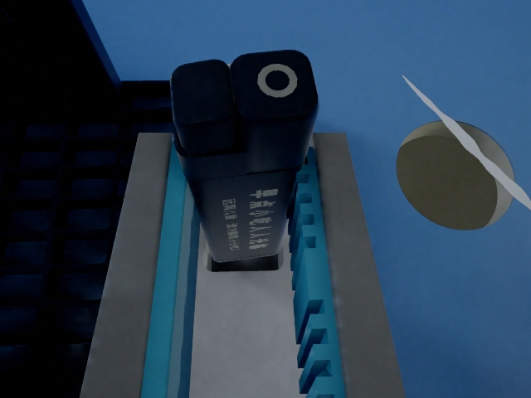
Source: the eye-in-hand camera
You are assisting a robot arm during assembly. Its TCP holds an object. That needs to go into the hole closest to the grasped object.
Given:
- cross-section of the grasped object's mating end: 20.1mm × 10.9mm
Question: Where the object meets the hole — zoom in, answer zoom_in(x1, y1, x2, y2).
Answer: zoom_in(190, 110, 370, 290)
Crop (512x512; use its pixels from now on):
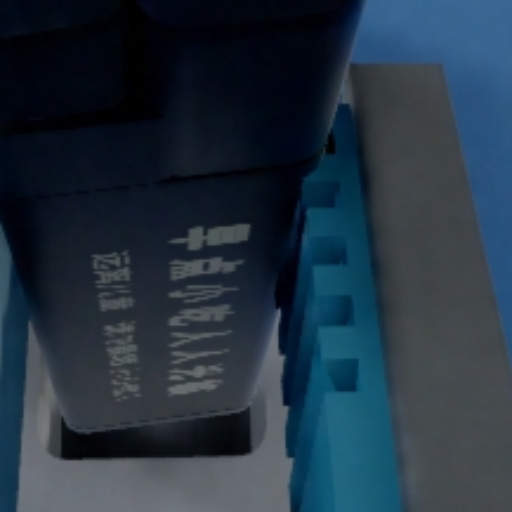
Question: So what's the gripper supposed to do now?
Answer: Twist the object 7 deg clockwise, as seen from its tail end. Then push it straight in.
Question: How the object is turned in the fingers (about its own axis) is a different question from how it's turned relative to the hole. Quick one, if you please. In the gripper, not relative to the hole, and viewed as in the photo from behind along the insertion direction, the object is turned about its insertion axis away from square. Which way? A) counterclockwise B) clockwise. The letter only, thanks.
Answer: A
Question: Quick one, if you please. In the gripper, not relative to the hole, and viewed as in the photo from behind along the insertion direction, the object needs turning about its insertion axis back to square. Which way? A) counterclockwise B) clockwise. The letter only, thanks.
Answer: B
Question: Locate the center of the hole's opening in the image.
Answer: [152, 387]
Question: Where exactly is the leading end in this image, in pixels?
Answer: [155, 373]
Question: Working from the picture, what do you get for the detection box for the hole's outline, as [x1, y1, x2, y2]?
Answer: [37, 318, 267, 460]
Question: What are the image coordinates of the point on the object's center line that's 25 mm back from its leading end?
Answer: [153, 298]
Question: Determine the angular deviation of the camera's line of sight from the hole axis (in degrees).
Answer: 14 deg
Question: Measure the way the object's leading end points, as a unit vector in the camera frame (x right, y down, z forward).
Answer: [-0.04, 0.35, 0.94]
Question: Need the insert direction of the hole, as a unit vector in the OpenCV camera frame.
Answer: [-0.03, 0.34, 0.94]
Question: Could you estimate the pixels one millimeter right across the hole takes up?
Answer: 9.2
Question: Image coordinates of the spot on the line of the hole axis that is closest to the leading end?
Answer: [151, 374]
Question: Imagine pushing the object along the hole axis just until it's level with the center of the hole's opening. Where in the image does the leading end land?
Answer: [156, 387]
